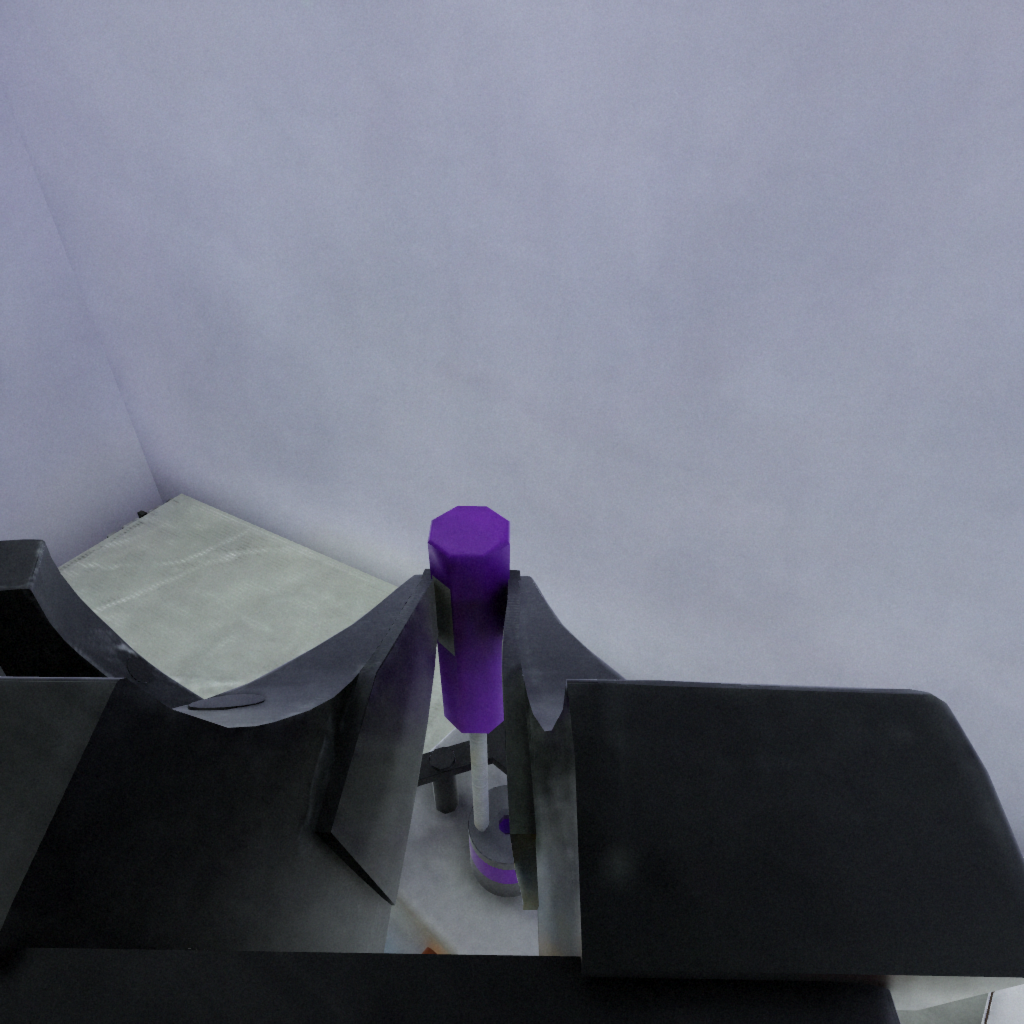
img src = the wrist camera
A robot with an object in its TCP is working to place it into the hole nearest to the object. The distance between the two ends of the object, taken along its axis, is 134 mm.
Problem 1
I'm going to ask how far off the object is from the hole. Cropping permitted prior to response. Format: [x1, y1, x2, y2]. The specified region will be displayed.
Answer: [420, 750, 540, 870]
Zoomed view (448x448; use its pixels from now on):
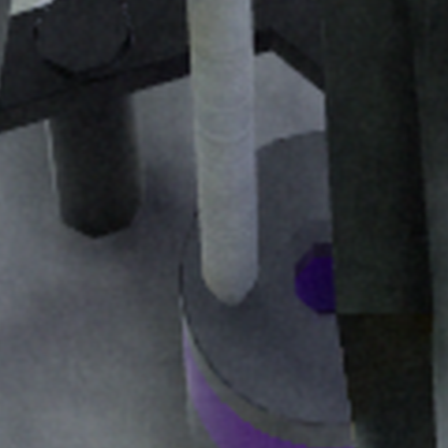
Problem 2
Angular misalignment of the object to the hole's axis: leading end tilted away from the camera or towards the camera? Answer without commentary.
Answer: away
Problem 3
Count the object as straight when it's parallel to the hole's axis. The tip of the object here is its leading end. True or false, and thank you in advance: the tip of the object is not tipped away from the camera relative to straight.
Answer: False
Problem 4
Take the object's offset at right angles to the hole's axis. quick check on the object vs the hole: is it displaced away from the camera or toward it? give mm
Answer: toward the camera, 2.1 mm
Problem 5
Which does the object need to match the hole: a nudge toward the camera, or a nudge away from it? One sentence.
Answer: It needs a nudge away from the camera.
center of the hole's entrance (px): (331, 270)
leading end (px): (231, 291)
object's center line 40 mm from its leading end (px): (221, 58)
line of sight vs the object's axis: 25 degrees
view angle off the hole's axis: 28 degrees
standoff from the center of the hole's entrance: 0.9 mm
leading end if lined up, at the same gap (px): (331, 265)
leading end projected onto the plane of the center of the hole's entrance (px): (231, 295)
